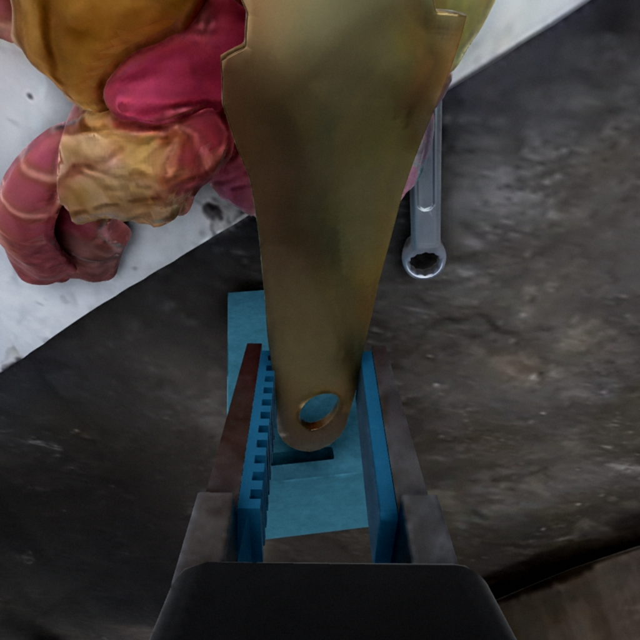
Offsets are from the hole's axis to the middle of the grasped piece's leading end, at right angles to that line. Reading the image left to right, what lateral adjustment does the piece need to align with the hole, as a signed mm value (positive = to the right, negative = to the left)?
-3.2 mm

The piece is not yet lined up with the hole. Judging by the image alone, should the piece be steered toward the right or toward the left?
Toward the left

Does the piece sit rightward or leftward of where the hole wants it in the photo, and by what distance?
Rightward, 3.2 mm

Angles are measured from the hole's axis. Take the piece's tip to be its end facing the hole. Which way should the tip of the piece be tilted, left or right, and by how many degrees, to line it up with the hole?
Right, 2 degrees

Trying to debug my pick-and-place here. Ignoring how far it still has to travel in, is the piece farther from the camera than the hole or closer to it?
Closer
